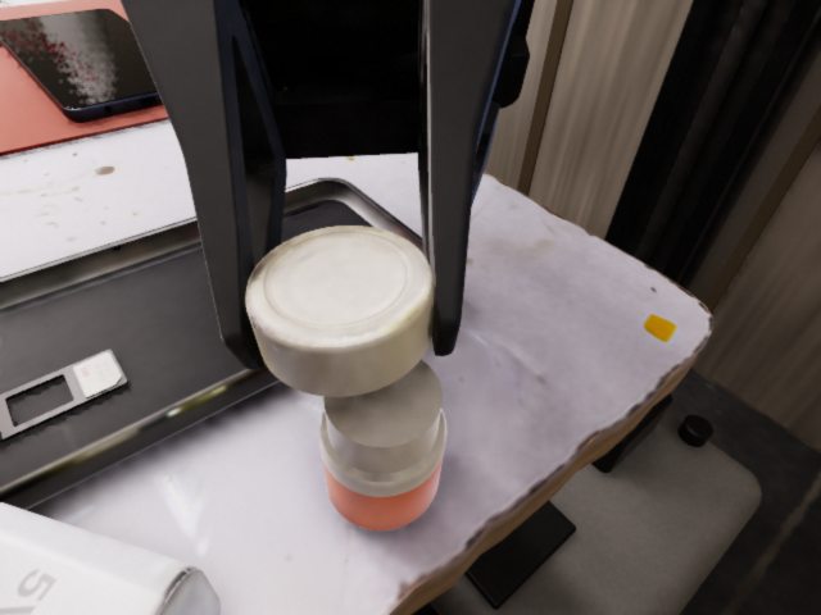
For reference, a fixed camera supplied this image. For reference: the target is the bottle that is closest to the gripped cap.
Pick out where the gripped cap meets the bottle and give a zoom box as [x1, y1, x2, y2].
[180, 220, 540, 580]
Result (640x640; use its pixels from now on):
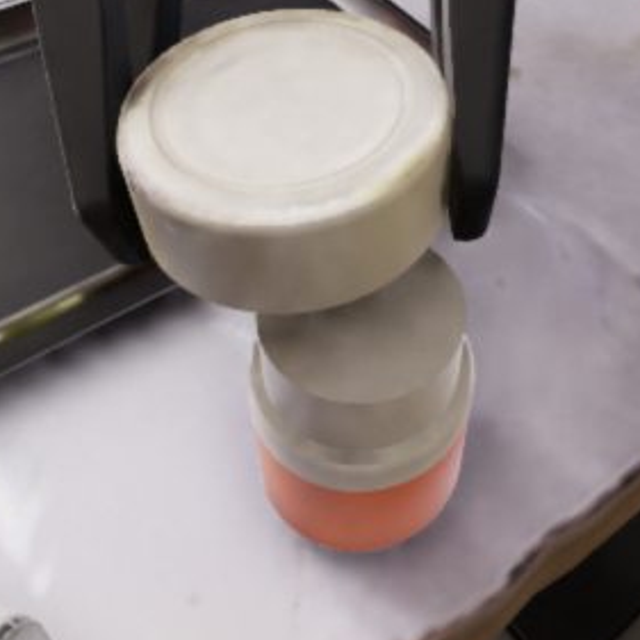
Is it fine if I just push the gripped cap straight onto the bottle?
Not yet. Swing the gripped cap's tail end 3° right, pivoting on its bottom. Shift the gripped cap 7 mm right and 3 mm to the near side. Then slide it straight on.
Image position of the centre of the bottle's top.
[361, 308]
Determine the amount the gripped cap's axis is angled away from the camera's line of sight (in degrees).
46°
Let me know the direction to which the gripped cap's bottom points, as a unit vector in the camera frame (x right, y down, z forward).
[0.01, 0.74, 0.68]
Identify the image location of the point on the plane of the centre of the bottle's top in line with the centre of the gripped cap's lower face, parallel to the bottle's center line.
[303, 291]
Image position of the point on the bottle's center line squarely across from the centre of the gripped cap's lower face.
[363, 208]
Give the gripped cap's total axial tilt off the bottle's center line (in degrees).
3°
